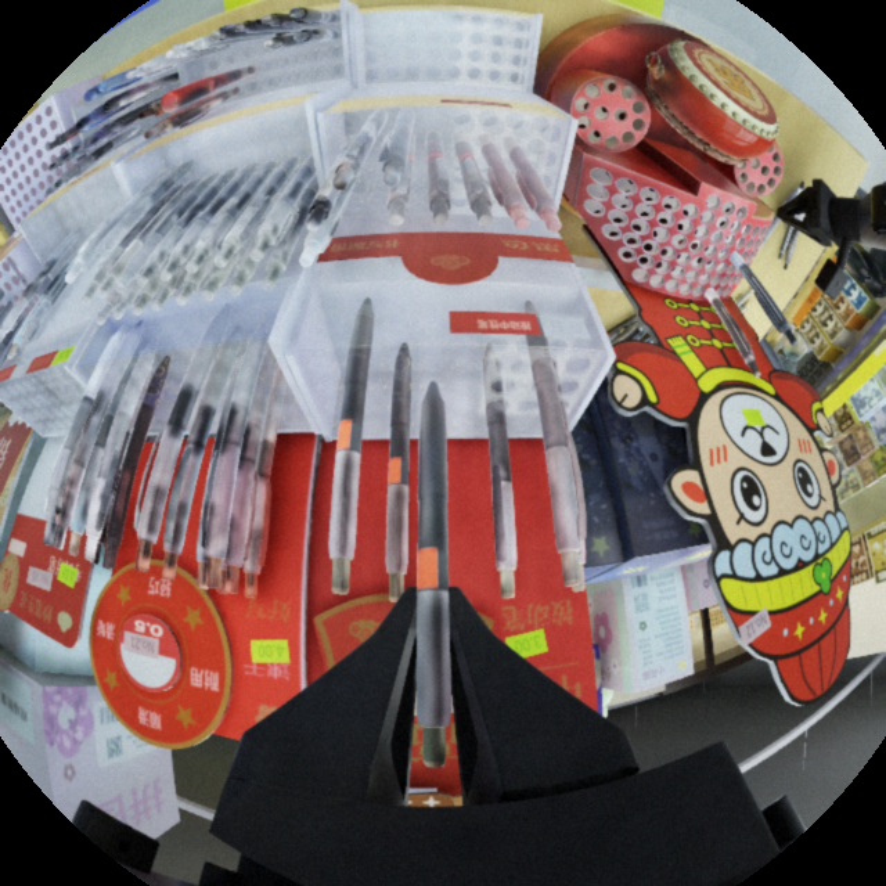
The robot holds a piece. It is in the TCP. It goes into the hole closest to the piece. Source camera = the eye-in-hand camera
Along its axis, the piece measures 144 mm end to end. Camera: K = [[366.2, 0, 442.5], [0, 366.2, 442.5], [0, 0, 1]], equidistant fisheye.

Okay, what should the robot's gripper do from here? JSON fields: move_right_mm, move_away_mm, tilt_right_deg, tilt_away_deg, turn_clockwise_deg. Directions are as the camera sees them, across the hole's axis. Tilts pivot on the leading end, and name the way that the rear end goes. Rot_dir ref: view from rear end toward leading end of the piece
{"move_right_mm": 0.2, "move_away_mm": -2.5, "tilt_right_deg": 1, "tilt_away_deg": 7, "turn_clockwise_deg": 0}
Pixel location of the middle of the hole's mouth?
(433, 363)
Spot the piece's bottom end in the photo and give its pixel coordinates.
(433, 382)
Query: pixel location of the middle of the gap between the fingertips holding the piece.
(433, 600)
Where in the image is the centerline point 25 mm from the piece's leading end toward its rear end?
(432, 426)
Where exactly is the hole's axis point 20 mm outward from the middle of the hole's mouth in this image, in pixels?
(434, 399)
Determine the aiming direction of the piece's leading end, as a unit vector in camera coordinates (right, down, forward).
[-0.01, -0.80, 0.59]
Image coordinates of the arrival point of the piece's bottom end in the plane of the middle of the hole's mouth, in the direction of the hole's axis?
(432, 367)
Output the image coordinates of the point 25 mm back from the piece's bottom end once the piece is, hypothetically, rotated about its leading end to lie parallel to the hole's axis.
(434, 431)
